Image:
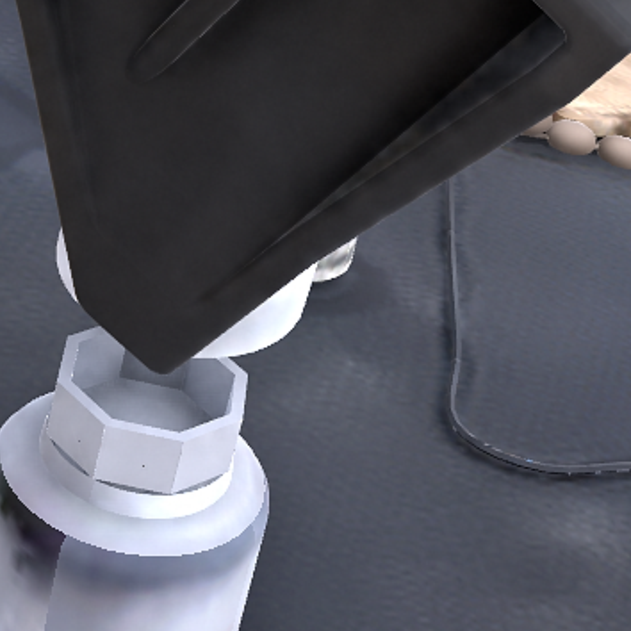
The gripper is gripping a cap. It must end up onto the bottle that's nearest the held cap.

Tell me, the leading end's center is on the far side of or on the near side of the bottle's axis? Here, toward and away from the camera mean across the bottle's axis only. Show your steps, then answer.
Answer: Leading end at [179, 281], bottle at [154, 377]
Gap along the axis ≈ 11.6 mm
Pushed straight on, it lands at [159, 366]
Its miss has a component of 11.7 px to the far side
Scale that way ≈ 5.33 px/mm
Offset = 11.7 / 5.33 = 2.2 mm
Final answer: far side
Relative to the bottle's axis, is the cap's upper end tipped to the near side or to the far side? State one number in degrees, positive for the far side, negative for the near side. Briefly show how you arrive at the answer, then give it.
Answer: If it were straight, the cap would be seen about 56° from end-on
It's seen about 50° from end-on
Its upper end leans 56 - 50 = 6° to the near side, so its leading end points to the far side
Final answer: -6
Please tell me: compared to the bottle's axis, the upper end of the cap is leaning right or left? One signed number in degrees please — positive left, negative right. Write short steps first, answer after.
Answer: Leading end at [179, 281]
10 mm back along its center line: [198, 211]
If it were straight, that would be at [198, 205]
The difference has a component of 1.9 px right
At about 9.54 px/mm, that's 1.9 / 9.54 = 0.2 mm
Its upper end leans asin(0.2 / 10) = 1° that way, so its leading end points left
Final answer: -1
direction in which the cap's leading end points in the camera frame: [-0.27, 0.73, 0.62]
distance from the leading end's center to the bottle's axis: 2.2 mm
